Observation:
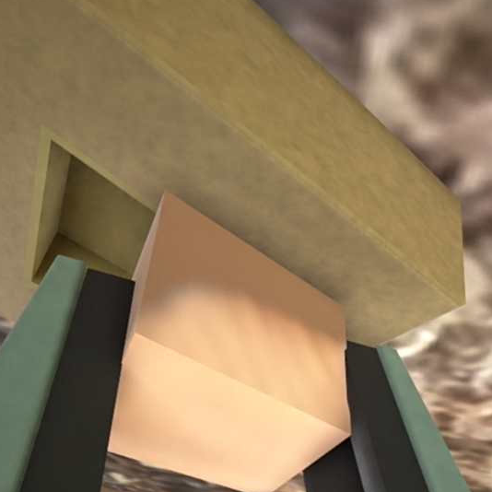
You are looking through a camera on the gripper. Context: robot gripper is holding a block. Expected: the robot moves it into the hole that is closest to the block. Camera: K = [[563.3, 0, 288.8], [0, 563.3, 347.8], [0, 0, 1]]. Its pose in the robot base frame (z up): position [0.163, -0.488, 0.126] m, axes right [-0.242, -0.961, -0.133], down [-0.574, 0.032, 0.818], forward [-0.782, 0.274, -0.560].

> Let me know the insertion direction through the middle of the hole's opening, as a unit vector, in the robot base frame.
[0.00, 0.00, -1.00]
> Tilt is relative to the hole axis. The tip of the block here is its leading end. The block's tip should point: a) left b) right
b
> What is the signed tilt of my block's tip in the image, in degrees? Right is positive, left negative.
-6°
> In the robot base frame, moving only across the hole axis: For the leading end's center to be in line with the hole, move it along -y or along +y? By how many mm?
17.3 mm +y
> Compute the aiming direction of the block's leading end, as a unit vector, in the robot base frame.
[0.03, 0.12, -0.99]
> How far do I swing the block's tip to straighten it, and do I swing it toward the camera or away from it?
2°, toward the camera
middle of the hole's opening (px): (139, 278)
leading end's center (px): (228, 310)
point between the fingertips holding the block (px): (224, 355)
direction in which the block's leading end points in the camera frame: [0.01, -0.82, 0.57]
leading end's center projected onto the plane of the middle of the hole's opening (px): (232, 291)
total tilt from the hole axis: 7 deg
